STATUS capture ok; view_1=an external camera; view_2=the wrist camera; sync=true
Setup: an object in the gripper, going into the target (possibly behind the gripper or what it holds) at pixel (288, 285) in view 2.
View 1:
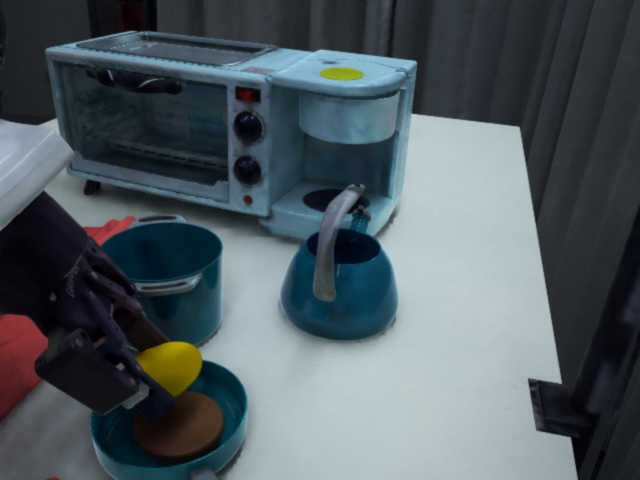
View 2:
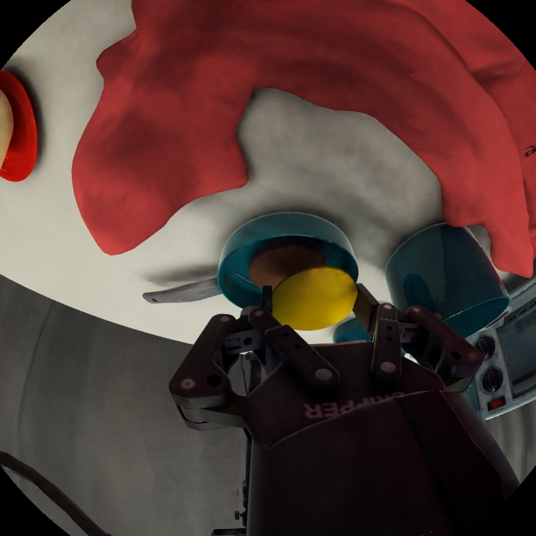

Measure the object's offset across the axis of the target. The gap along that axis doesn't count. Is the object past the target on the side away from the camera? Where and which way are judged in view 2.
No
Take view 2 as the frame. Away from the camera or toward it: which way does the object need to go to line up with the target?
away
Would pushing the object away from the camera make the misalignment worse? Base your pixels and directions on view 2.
No
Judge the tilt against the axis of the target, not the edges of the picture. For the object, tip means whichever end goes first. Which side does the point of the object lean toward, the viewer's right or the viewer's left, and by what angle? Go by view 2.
The viewer's left, 2.4°
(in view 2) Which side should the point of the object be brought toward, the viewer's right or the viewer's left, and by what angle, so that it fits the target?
The viewer's right, 2.4°
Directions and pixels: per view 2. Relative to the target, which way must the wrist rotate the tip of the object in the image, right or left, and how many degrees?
Right, 2.4 degrees
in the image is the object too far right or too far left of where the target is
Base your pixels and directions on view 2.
too far right
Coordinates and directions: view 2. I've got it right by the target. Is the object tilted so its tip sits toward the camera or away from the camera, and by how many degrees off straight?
Tip away from the camera, 14.7°
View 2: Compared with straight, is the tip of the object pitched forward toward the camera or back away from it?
The tip is pitched back away from the camera.
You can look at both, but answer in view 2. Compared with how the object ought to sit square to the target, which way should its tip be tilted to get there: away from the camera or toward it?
Toward it
